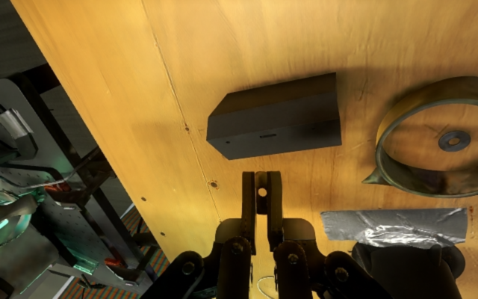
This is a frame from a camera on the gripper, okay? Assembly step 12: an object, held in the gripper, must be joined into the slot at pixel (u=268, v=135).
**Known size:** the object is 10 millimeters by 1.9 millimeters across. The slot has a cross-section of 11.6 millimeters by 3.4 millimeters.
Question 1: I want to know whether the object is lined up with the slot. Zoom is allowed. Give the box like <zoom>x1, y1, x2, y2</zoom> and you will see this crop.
<zoom>140, 90, 330, 280</zoom>
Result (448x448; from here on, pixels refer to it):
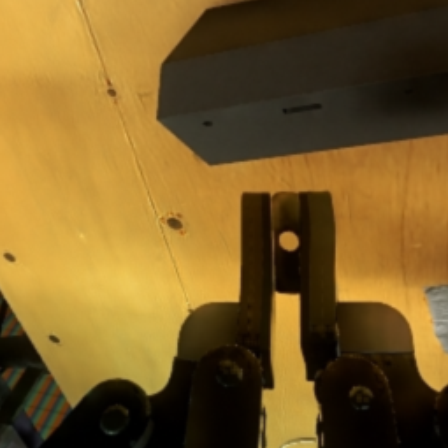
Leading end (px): (288, 192)
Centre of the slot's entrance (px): (302, 108)
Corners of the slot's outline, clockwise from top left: (281, 109), (320, 103), (322, 108), (284, 114)
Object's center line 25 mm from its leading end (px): (289, 290)
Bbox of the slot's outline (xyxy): [281, 103, 322, 114]
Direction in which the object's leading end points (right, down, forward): [0.04, -0.86, 0.51]
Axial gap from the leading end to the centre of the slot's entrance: 30.5 mm
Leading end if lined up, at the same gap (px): (305, 208)
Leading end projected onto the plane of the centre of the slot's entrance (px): (286, 87)
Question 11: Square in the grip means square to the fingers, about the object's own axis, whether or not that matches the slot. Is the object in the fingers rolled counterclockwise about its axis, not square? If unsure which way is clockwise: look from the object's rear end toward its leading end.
No
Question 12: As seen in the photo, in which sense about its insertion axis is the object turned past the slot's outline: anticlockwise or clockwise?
clockwise
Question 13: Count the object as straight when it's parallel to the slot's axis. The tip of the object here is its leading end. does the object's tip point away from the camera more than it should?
yes
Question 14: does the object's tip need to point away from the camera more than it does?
no
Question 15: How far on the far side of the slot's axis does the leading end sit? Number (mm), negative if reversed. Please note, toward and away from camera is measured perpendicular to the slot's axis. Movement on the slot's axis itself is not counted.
-12.9
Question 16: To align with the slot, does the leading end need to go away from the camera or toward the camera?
Away
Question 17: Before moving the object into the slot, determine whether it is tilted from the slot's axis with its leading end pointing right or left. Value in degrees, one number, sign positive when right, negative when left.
0
